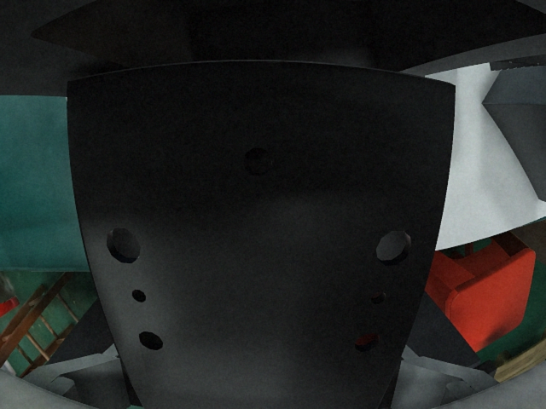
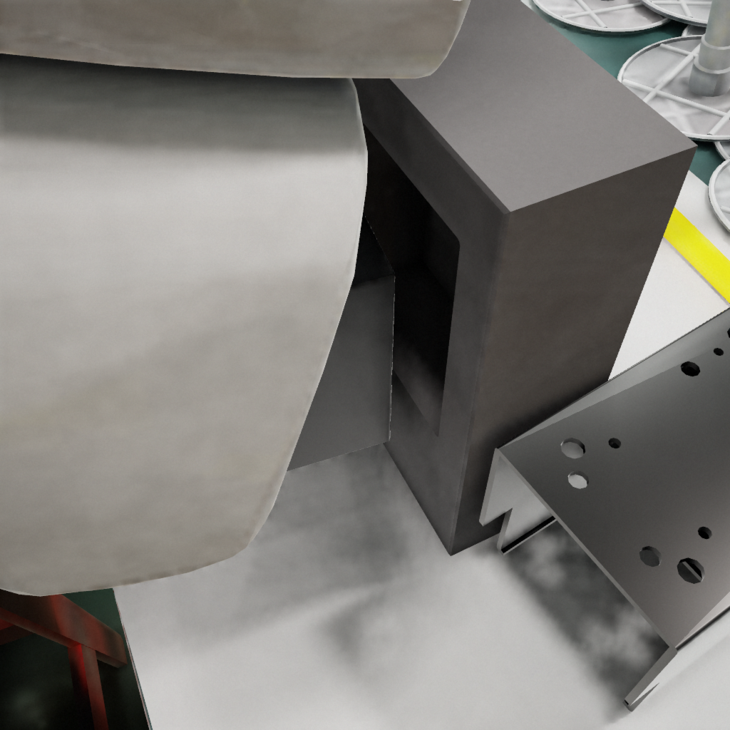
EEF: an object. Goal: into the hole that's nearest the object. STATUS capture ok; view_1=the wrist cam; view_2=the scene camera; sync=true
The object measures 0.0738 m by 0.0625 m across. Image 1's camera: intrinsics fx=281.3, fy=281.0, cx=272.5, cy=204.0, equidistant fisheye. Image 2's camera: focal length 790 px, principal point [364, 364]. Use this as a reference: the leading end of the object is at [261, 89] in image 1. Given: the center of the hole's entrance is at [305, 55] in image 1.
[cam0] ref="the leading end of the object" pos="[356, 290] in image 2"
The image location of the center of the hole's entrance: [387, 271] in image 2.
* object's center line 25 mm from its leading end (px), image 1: [260, 182]
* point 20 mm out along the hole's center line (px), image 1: [313, 146]
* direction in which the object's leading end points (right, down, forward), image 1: [0.02, -0.96, -0.28]
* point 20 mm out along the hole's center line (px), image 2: [321, 295]
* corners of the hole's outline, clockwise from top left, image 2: [331, 84], [460, 241], [438, 438], [342, 290]
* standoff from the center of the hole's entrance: 5.1 mm
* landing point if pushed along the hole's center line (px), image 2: [372, 284]
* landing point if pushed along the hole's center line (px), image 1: [259, 71]

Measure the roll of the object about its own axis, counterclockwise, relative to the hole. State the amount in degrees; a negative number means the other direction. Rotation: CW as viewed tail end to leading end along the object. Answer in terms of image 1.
-0.2

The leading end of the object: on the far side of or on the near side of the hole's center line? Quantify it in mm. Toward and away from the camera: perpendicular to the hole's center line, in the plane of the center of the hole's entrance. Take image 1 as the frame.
13.8 mm to the far side

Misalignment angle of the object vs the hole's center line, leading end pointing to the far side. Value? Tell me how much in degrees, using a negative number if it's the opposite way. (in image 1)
0.6

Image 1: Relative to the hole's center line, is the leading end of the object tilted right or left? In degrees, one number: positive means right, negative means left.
6.8

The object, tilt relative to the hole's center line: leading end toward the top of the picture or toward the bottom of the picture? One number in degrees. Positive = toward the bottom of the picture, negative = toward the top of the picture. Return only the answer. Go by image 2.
5.2

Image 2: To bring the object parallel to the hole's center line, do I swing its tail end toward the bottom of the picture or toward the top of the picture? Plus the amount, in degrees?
5.2° down
